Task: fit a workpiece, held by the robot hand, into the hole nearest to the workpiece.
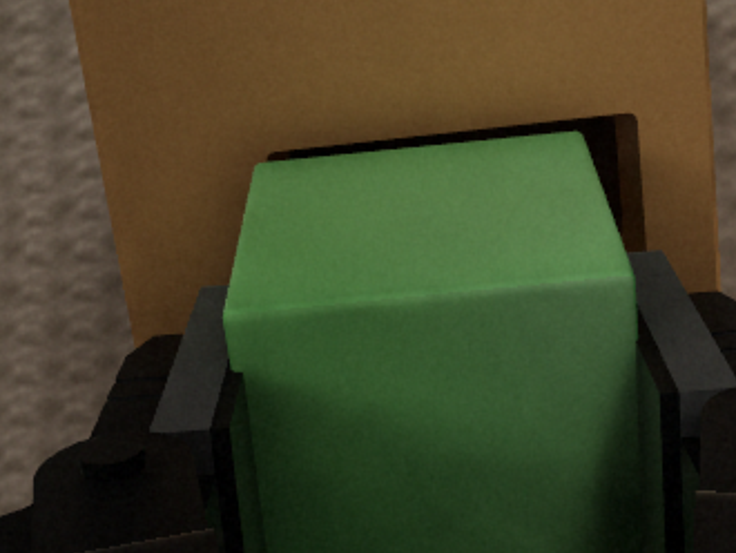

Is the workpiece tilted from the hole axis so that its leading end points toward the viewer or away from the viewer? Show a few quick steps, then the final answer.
Leading end at (432, 292)
30 mm back along its center line: (443, 435)
If it were straight, that would be at (439, 424)
The difference has a component of 11.4 px away from the viewer
At about 9.43 px/mm, that's 11.4 / 9.43 = 1.2 mm
Its back end leans asin(1.2 / 30) = 2° that way, so its leading end points toward the viewer
Final answer: toward
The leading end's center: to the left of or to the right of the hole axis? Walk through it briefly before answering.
Leading end at (432, 292), hole at (469, 302)
Gap along the axis ≈ 1.4 mm
Pushed straight in, it lands at (432, 287)
Its miss has a component of 35.1 px to the left
Scale that way ≈ 8.76 px/mm
Offset = 35.1 / 8.76 = 4.0 mm
Final answer: left
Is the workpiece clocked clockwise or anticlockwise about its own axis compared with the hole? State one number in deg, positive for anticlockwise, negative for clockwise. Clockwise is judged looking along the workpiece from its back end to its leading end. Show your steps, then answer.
Across its leading end, its midline runs from (274, 307) to (591, 276)
Matched to the hole, that would run from (275, 309) to (591, 274)
So it's rolled about 1° clockwise
Final answer: -1
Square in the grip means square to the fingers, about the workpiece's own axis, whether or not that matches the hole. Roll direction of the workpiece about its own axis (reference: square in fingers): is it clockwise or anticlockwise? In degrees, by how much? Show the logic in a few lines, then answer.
Across its leading end, its midline runs from (274, 307) to (591, 276)
Square in the fingers, that would run from (274, 304) to (592, 280)
So it's rolled about 1° anticlockwise
Final answer: anticlockwise, 1 degree
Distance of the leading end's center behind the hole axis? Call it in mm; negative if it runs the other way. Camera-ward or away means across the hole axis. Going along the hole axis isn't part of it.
-2.2
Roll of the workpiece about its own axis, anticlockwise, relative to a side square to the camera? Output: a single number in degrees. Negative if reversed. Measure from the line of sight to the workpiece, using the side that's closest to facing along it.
1
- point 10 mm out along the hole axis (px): (473, 341)
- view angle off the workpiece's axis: 27 degrees
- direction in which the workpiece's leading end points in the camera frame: [-0.01, -0.35, 0.94]
